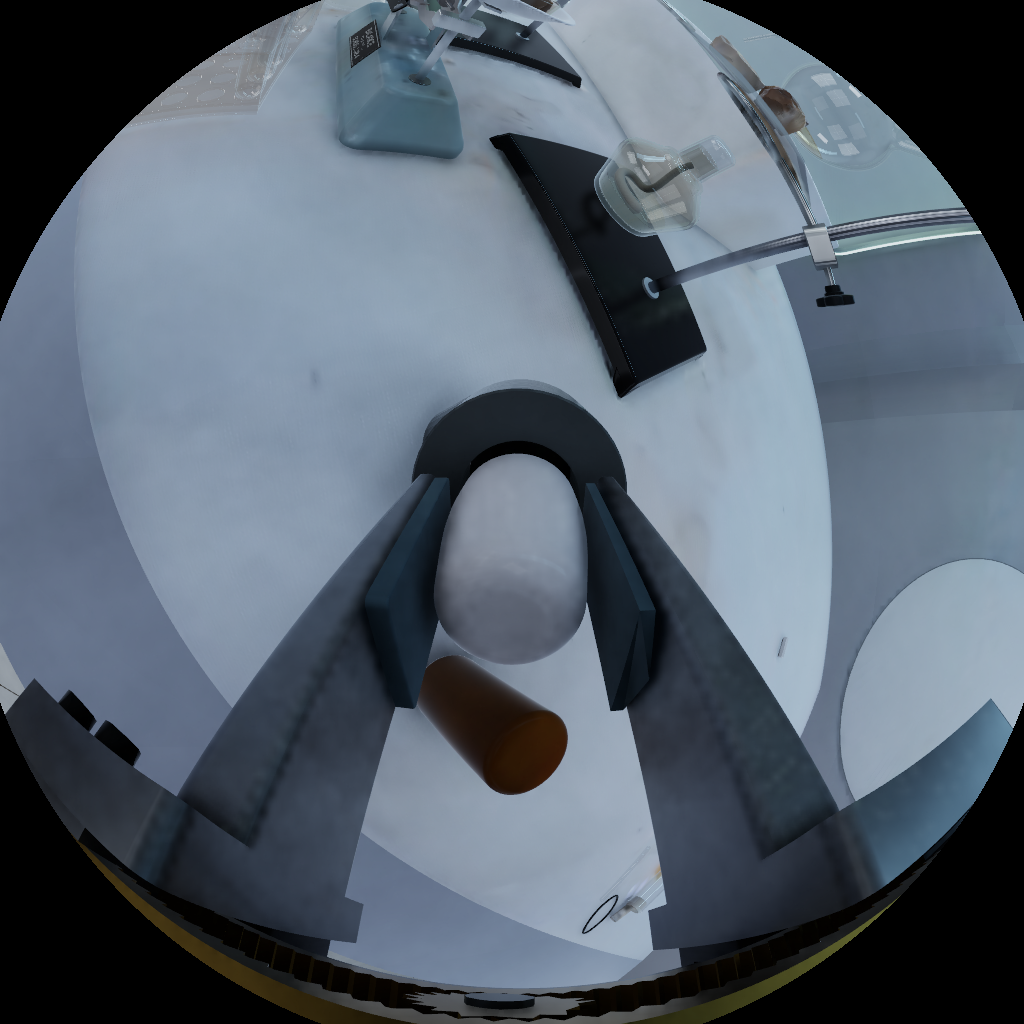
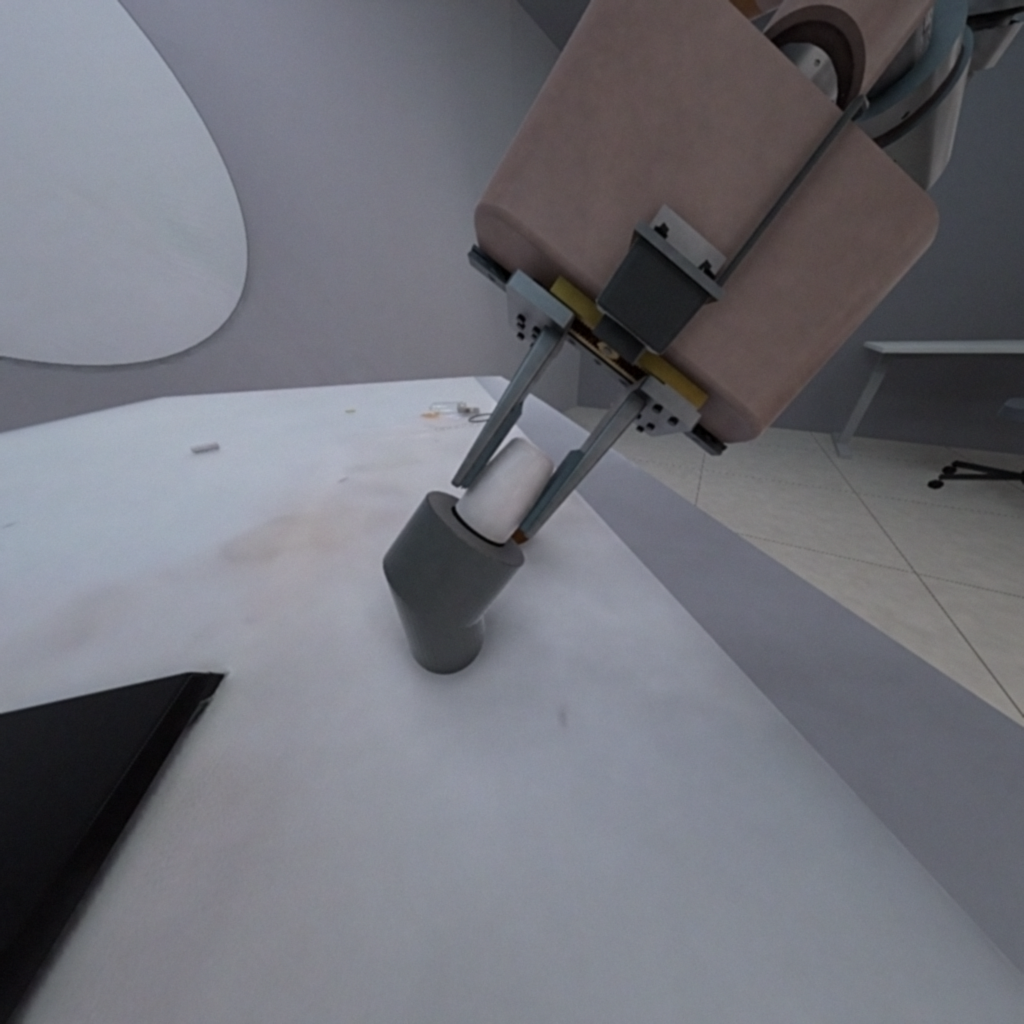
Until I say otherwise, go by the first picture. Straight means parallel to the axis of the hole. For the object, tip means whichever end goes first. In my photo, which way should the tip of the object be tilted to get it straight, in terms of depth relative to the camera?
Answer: Toward the camera
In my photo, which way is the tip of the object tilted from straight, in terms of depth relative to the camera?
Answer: Away from the camera
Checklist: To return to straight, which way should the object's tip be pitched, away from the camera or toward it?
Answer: The tip should be pitched 2° toward the camera.
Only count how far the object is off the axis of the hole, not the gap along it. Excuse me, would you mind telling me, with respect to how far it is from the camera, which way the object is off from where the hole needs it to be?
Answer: Too far from the camera
